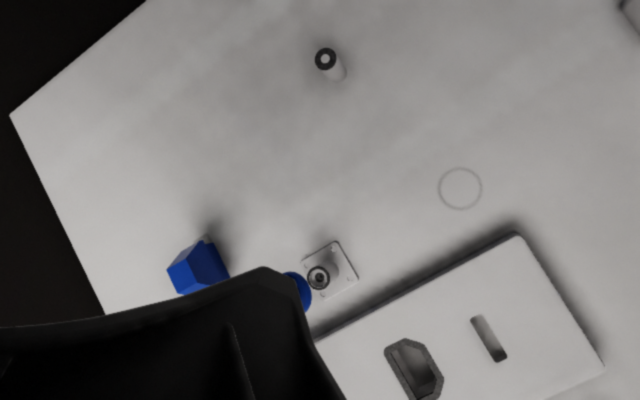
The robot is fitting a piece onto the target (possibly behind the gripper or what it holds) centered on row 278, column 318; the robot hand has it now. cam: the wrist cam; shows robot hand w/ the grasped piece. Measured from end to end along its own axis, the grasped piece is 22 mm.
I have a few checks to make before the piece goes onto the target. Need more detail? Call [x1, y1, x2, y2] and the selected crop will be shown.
[250, 240, 350, 340]
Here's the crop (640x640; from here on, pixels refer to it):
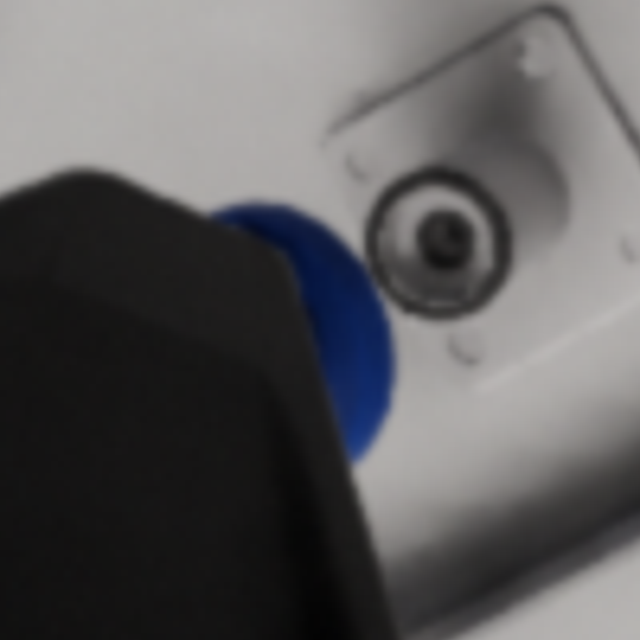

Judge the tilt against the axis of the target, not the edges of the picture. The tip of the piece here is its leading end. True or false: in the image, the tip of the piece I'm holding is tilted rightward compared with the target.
True

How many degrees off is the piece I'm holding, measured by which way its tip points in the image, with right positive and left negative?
15.2°

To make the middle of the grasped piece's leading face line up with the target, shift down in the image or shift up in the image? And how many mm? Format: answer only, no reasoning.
Up, 2.7 mm

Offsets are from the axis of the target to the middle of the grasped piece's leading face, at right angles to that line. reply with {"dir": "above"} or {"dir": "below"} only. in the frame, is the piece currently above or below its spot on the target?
{"dir": "below"}

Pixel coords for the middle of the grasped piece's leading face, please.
(277, 342)

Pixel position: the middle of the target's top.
(435, 246)

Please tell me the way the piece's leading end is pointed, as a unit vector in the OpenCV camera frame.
[0.50, -0.06, 0.86]

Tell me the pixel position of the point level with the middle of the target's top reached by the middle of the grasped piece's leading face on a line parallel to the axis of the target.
(355, 291)
